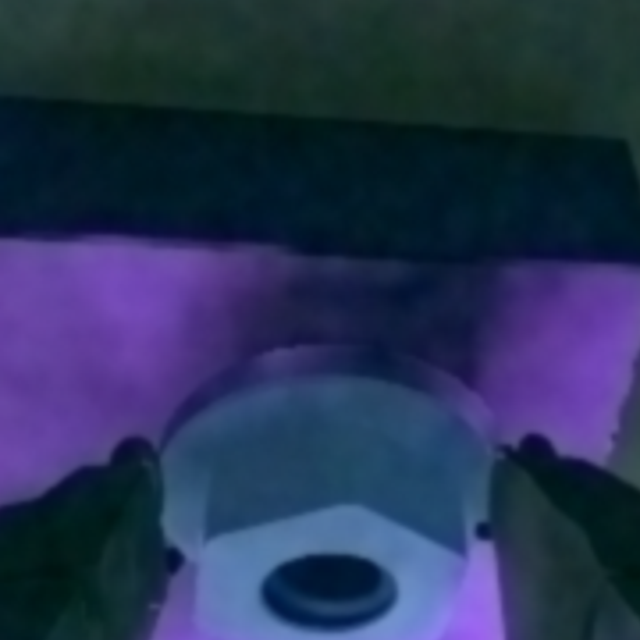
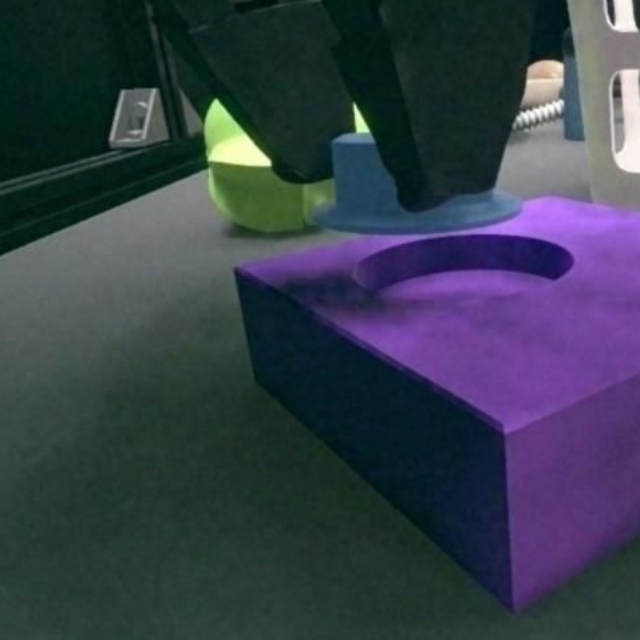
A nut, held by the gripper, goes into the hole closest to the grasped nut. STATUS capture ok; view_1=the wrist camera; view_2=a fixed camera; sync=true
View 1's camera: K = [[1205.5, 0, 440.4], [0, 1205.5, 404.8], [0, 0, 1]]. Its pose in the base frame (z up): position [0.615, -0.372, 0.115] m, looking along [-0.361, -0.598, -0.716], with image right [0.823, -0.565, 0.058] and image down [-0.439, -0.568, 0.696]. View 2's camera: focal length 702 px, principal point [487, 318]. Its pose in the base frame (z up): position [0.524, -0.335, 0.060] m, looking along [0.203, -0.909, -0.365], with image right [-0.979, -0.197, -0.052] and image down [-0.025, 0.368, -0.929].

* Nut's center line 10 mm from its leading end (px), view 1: [329, 573]
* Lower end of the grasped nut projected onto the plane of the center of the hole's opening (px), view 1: [330, 417]
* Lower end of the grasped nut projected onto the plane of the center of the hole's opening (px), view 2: [424, 275]
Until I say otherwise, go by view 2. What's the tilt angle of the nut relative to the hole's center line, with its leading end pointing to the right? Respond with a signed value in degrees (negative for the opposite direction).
-1.7
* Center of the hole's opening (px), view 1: [334, 474]
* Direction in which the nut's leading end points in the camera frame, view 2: [0.03, 0.94, 0.34]
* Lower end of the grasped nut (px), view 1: [329, 491]
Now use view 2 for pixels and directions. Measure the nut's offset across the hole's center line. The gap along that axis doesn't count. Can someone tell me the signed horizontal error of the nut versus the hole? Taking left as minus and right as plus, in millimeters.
-6.9 mm
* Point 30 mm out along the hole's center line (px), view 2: [451, 83]
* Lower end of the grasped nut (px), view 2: [418, 214]
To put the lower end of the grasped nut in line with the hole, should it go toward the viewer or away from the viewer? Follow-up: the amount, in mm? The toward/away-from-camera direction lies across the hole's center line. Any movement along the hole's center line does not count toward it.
5.6 mm away
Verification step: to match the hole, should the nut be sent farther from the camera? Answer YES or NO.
YES
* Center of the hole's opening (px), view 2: [463, 262]
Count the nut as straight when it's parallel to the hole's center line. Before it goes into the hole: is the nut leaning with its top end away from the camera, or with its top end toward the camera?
away
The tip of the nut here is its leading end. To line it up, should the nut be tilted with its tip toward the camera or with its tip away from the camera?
Tilt it 1.7° with its tip away from the camera.
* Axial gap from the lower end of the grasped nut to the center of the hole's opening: 10.5 mm
